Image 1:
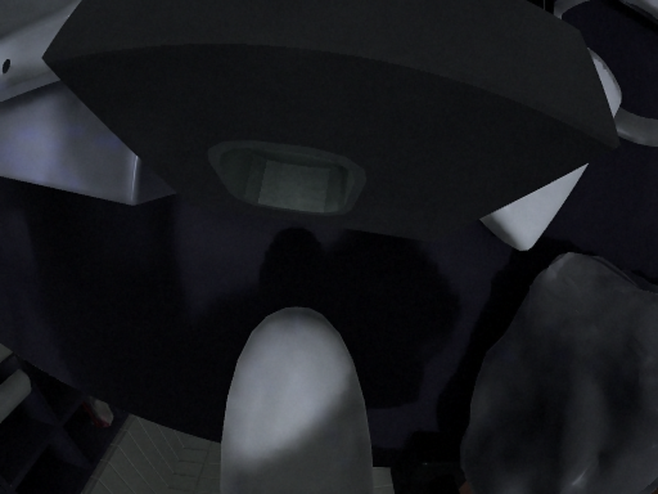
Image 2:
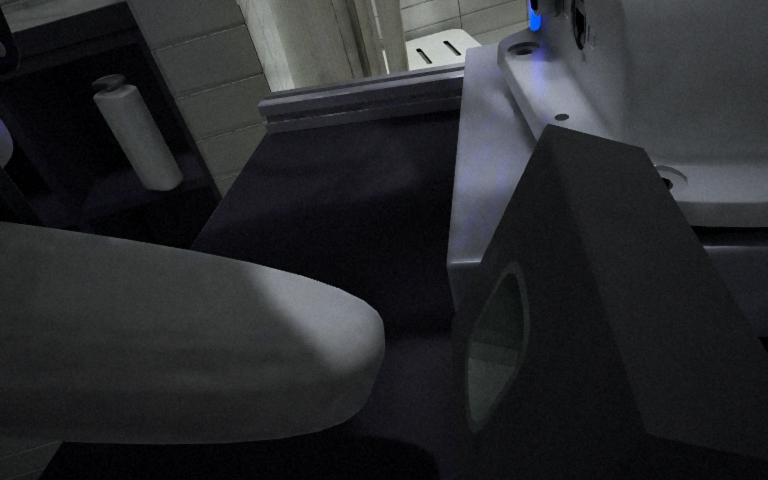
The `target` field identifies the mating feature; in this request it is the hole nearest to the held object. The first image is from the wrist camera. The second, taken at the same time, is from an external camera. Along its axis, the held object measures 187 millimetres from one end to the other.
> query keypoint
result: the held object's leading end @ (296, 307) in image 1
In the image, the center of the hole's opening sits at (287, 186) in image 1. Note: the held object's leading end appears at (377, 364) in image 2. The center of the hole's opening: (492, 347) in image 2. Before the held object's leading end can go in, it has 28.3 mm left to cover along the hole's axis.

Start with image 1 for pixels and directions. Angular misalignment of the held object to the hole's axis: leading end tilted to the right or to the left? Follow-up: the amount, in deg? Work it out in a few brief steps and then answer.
Leading end at (296, 307)
50 mm back along its center line: (297, 479)
If it were straight, that would be at (275, 479)
The difference has a component of 22.5 px to the right
At about 3.59 px/mm, that's 22.5 / 3.59 = 6.3 mm
Its rear end leans asin(6.3 / 50) = 7° that way, so its leading end points to the left
Final answer: 7° left
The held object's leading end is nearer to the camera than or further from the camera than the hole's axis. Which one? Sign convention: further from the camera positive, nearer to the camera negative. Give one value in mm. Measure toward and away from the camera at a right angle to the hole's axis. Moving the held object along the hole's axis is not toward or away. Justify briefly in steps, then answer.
Image 1: leading end at (296, 307), hole at (287, 186)
Image 2: leading end at (377, 364), hole at (492, 347)
Let g be the gap along the axis, d the offset away from image 1's camera, and s the offset to the right in image 1
s ≈ 6.8 mm
In image 1 it looks 29.3 mm out along the axis: 0.94 g + 0.34 d - 0.02 s = 29.3
In image 2 it looks 10.6 mm across the axis (down is positive): 0.62 d + 0.78 s = 10.6
Solving: g = 28.2 mm, d = 8.5 mm
Final answer: 8.5
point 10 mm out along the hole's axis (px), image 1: (280, 226)
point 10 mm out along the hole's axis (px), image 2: (455, 339)
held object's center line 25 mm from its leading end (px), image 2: (279, 354)
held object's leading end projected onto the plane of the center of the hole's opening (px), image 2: (482, 386)
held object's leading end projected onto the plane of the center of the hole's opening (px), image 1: (312, 201)
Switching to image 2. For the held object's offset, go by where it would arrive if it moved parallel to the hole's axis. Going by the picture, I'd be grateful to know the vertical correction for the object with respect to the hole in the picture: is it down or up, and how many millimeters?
Up, 10.5 mm
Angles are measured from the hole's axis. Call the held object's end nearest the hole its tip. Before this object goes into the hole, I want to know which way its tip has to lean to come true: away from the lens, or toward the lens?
Toward the lens
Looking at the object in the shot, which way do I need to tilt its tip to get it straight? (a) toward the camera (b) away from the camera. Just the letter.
a
